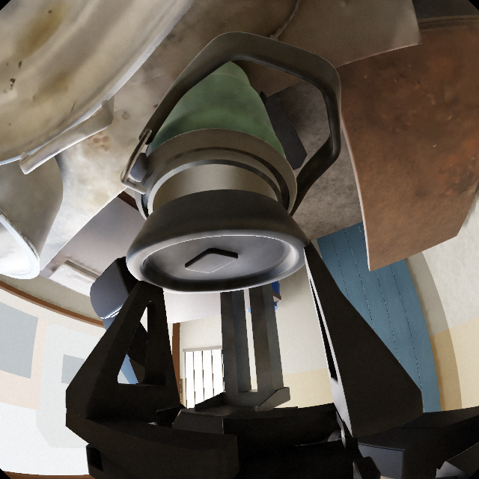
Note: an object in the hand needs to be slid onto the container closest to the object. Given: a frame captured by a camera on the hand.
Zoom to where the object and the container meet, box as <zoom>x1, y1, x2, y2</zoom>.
<zoom>90, 80, 350, 340</zoom>
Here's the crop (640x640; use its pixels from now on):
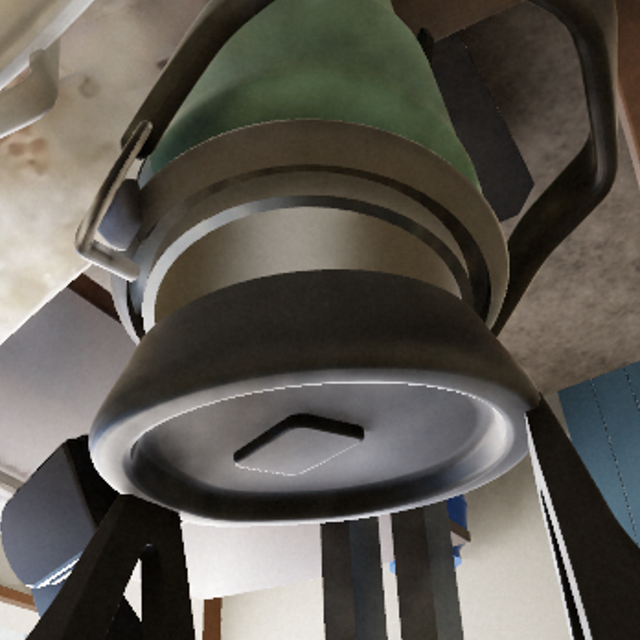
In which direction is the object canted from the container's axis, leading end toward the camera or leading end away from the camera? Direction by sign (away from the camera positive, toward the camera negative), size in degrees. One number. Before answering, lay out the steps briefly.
If it were straight, the object would be seen about 55° from end-on
It's seen about 63° from end-on
Its rear end leans 63 - 55 = 8° away from the camera, so its leading end points toward the camera
=> -8
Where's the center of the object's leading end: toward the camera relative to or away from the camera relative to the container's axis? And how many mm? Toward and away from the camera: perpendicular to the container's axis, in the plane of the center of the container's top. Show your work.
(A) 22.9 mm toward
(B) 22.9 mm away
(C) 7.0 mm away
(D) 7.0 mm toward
Leading end at (307, 385), container at (308, 332)
Gap along the axis ≈ 8.3 mm
Pushed straight on, it lands at (307, 353)
Its miss has a component of 20.8 px away from the camera
Scale that way ≈ 2.98 px/mm
Offset = 20.8 / 2.98 = 7.0 mm
=> C
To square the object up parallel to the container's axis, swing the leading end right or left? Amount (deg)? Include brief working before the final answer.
Leading end at (307, 385)
10 mm back along its center line: (310, 430)
If it were straight, that would be at (307, 427)
The difference has a component of 2.9 px right
At about 5.02 px/mm, that's 2.9 / 5.02 = 0.6 mm
Its rear end leans asin(0.6 / 10) = 3° that way, so its leading end points left
=> Right, 3 deg
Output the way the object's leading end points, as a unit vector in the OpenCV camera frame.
[-0.11, -0.89, 0.43]
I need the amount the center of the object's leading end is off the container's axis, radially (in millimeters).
7.0 mm
